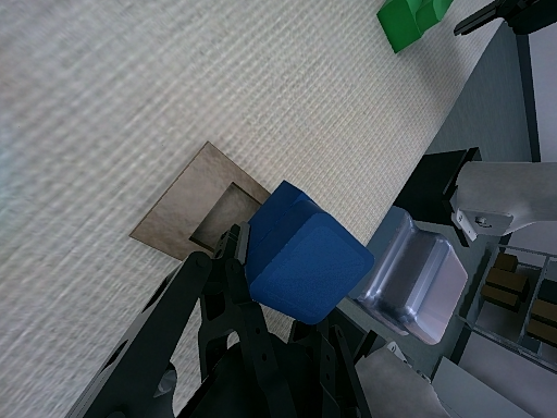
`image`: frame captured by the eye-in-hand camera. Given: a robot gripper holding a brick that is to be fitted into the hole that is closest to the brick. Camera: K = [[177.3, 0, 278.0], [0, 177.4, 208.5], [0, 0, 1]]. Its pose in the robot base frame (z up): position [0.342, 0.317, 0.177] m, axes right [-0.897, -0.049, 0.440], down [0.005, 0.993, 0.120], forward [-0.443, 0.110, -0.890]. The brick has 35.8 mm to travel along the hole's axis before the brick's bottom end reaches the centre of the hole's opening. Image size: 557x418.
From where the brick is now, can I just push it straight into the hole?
No. Swing the brick's rear end 10 degrees to the right and 12 degrees toward the top of the picture, pivoting on its leading end. Shift the brick 0.031 m to the left and 0.002 m toward the bottom of the picture. Then slide it straight in.
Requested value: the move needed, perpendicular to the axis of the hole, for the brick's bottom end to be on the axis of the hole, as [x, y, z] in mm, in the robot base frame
[30.9, 4.1, 0.0]
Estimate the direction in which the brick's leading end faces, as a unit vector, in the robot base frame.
[-0.15, -0.22, -0.96]
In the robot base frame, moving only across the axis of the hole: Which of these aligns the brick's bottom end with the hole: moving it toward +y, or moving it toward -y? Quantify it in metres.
+y, 0.004 m
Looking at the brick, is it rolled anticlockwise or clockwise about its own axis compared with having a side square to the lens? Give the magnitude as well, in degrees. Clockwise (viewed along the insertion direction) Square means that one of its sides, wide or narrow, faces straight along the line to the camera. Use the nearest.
Anticlockwise, 16 degrees
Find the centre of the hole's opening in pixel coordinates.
[239, 228]
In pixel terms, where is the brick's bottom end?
[285, 230]
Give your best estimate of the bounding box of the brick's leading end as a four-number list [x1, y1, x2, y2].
[232, 179, 331, 271]
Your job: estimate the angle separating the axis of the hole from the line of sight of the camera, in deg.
19 degrees
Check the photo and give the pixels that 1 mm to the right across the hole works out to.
1.0
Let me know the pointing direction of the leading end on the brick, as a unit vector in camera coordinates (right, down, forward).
[-0.28, -0.33, 0.90]
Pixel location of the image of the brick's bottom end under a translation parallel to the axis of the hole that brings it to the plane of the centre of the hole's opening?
[269, 222]
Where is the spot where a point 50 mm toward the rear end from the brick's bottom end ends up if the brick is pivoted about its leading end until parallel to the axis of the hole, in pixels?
[324, 249]
